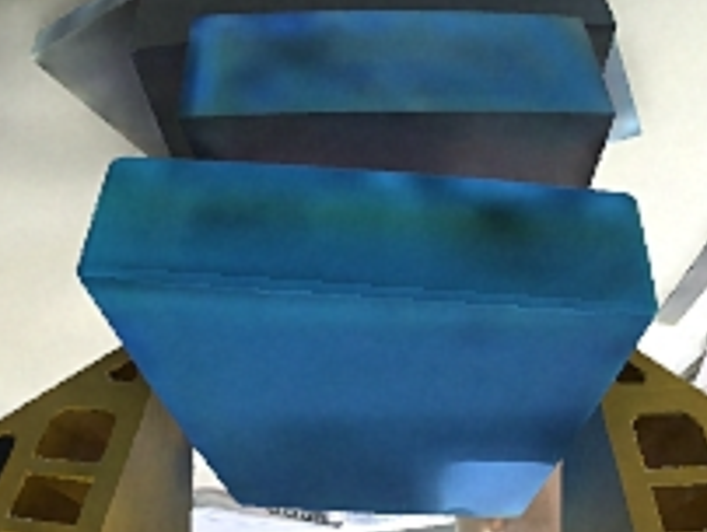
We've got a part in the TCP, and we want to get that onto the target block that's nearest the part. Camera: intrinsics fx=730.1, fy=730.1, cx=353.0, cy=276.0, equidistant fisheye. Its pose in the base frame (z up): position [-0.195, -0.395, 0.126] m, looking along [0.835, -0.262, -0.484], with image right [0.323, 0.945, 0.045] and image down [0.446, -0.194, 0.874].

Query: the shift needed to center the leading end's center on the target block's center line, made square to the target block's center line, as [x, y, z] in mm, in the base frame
[1.4, 6.5, 0.0]

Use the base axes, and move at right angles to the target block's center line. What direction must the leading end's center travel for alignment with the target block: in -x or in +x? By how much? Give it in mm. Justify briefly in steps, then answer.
Move right ≈ 6.7 mm, along [0.24, 0.97, 0.00]
Move away from the camera ≈ -0.2 mm, along [0.97, -0.24, 0.00]
x: 6.7 × 0.24 + -0.2 × 0.97 = 1.4 mm
So: +x, 1.4 mm

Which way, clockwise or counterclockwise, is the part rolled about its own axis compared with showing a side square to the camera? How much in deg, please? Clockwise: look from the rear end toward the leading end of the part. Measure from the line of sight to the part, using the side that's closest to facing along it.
counterclockwise, 1 degree

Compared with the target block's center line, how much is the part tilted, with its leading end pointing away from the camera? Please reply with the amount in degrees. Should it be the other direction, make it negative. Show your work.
Leading end at (377, 343)
10 mm back along its center line: (375, 394)
If it were straight, that would be at (380, 396)
The difference has a component of 1.4 px toward the camera
At about 1.95 px/mm, that's 1.4 / 1.95 = 0.7 mm
Its rear end leans asin(0.7 / 10) = 4° that way, so its leading end points away from the camera
So: 4

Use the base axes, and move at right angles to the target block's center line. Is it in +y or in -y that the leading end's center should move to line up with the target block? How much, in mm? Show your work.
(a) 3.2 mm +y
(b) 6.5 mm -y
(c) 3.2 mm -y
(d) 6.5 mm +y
Move right ≈ 6.7 mm, along [0.24, 0.97, 0.00]
Move away from the camera ≈ -0.2 mm, along [0.97, -0.24, 0.00]
y: 6.7 × 0.97 + -0.2 × -0.24 = 6.5 mm
So: d

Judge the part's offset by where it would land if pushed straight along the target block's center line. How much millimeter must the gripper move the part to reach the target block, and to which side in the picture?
6.7 mm to the right

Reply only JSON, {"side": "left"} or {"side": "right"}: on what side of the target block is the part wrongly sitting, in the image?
{"side": "left"}

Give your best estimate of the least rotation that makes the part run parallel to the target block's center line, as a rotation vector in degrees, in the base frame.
[-4, 5, 0]

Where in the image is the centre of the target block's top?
(405, 234)

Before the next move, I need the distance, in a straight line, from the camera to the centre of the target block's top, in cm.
14.0 cm

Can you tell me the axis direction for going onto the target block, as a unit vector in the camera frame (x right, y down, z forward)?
[-0.05, -0.87, 0.48]

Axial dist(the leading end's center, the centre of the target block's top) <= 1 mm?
no

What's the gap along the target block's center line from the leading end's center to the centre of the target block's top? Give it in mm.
22.2 mm

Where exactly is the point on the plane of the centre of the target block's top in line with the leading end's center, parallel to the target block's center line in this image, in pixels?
(370, 237)
